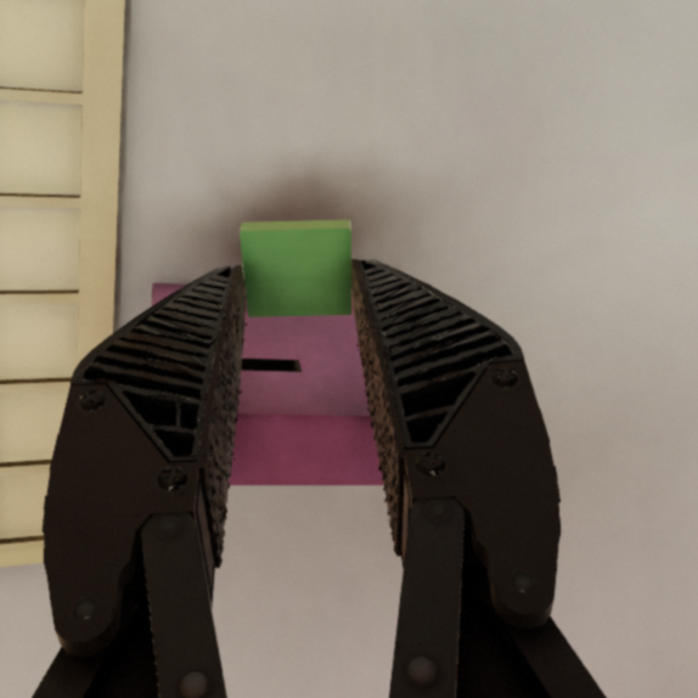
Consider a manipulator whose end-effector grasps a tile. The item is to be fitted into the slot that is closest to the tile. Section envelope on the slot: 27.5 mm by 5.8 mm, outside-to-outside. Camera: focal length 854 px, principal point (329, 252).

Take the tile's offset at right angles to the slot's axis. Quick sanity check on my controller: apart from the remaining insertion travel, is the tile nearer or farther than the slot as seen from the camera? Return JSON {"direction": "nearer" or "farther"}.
{"direction": "nearer"}
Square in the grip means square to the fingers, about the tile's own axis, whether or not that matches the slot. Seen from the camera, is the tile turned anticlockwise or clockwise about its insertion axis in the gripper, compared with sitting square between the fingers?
Clockwise
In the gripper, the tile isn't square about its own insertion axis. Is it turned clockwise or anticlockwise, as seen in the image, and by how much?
clockwise, 2.3°
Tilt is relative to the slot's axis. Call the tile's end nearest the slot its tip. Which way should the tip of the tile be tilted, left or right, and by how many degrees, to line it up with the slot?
Left, 8.3 degrees
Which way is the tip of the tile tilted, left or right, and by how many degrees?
Right, 8.3 degrees
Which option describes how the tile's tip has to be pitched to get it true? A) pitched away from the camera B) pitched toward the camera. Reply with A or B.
B
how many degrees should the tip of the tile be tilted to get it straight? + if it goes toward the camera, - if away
+14.1°
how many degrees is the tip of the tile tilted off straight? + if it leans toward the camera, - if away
-14.1°
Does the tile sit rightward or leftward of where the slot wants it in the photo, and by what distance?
Rightward, 12.9 mm
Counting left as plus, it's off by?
-12.9 mm
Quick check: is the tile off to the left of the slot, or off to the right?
It's off to the right.
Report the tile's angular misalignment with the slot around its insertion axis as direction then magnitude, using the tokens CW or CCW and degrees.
CW 8.2
